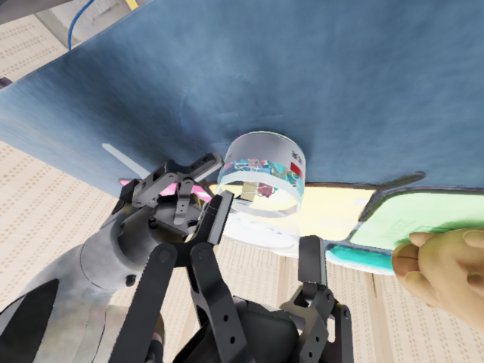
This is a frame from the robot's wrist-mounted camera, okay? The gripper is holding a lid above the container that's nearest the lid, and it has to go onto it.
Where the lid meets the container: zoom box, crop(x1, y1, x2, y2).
crop(160, 140, 310, 290)
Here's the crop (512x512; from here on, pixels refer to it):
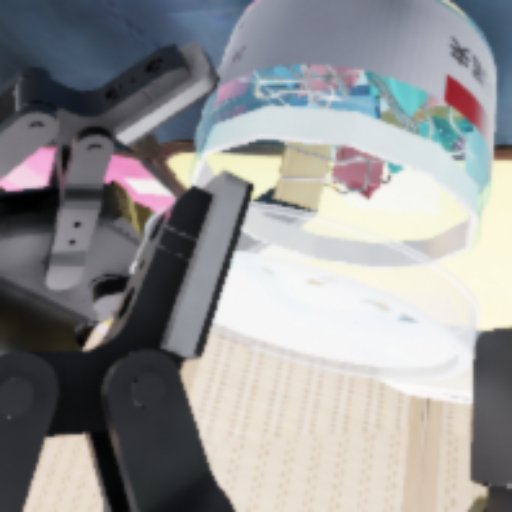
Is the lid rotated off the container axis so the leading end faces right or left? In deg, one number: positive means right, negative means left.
1.4
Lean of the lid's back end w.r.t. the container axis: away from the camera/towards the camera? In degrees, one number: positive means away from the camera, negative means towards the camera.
-1.9
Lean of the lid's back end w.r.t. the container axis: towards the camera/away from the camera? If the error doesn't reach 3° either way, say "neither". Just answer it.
neither
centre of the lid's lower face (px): (303, 283)
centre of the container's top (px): (328, 214)
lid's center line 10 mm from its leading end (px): (295, 314)
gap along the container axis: 25 mm
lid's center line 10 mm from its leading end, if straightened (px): (296, 315)
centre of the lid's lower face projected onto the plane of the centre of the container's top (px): (318, 211)
